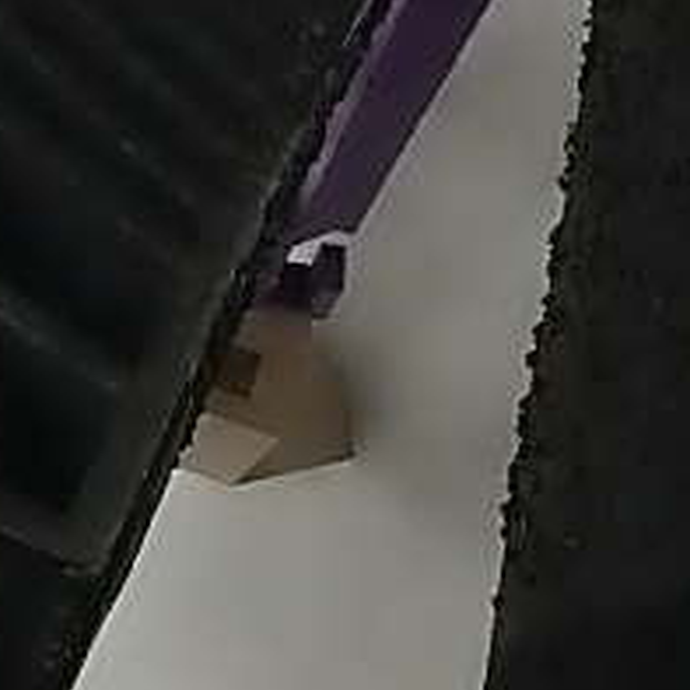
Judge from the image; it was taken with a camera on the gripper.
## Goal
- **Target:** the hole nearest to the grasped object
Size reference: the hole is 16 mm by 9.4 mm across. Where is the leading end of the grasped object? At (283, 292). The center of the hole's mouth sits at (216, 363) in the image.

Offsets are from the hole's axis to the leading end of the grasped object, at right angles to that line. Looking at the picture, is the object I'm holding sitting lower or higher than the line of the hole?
higher
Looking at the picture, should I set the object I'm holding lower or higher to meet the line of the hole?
lower
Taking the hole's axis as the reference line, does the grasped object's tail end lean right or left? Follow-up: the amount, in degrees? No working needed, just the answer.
left, 0.6°
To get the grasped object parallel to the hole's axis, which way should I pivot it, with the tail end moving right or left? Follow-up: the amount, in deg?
right, 0.6°
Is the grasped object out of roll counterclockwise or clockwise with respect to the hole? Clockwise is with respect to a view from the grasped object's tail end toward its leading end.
counterclockwise
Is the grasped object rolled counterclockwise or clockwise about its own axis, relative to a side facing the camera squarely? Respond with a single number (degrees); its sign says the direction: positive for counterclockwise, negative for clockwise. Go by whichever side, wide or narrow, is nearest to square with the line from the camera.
+20.7
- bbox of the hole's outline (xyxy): [169, 327, 263, 400]
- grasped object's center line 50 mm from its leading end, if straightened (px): (372, 158)
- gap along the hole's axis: 35 mm
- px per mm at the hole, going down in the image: 5.1
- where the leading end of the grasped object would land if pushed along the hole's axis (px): (244, 351)
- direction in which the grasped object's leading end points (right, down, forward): [-0.20, 0.46, 0.86]
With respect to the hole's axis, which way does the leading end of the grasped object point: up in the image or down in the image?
down
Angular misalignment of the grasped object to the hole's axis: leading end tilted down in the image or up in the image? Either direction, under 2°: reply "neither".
down
